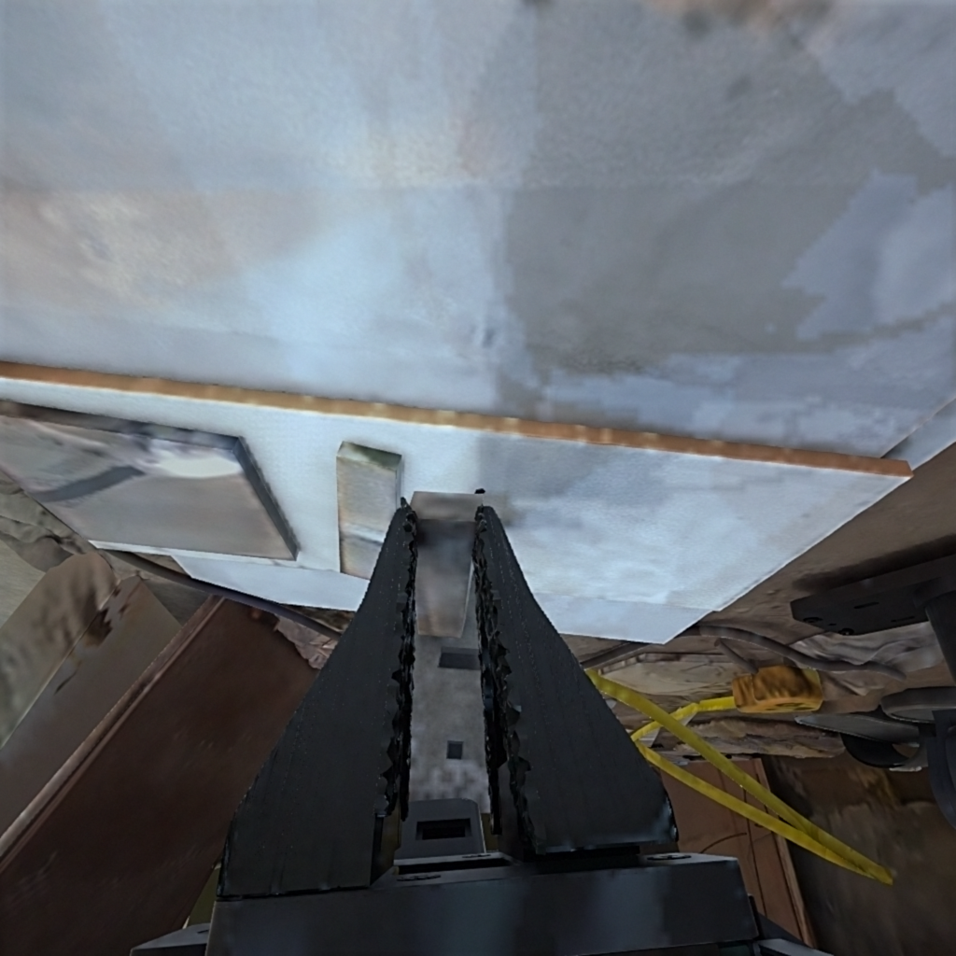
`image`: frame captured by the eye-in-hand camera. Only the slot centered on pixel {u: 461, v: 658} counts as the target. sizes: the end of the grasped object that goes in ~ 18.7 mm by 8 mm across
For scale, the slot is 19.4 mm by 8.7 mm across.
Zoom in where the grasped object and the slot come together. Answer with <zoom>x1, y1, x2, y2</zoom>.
<zoom>360, 560, 500, 700</zoom>
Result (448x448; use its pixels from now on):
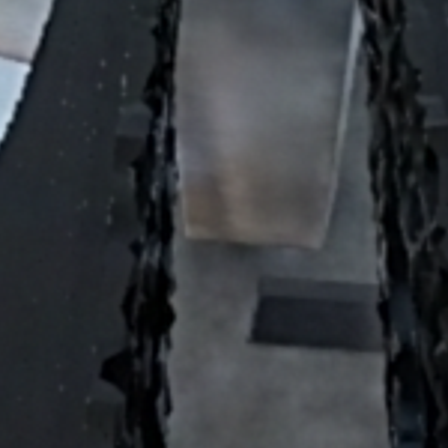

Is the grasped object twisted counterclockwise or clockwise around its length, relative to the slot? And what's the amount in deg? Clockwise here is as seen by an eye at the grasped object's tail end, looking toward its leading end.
Clockwise, 2.5°

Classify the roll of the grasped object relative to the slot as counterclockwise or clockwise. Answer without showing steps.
Clockwise

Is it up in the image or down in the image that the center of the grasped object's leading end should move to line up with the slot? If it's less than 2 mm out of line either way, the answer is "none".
Down

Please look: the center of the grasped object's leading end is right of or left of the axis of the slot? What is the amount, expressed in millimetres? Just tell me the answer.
Left, 9 mm

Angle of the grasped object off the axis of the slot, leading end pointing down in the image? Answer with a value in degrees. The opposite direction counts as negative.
-0.6

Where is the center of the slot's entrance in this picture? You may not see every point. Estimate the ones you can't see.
[323, 314]

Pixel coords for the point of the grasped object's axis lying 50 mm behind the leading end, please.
[262, 80]

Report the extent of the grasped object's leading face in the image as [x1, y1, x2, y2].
[186, 179, 334, 252]

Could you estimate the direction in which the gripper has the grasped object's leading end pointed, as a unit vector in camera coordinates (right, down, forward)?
[-0.06, 0.53, 0.85]

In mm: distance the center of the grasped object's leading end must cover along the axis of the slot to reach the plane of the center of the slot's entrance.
Can't tell exactly when looking along the axis: probably 0 to 9 mm. A side view would help.

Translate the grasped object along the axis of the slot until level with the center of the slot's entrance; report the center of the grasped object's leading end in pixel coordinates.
[260, 226]

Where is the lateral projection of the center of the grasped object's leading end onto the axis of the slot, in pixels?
[324, 305]
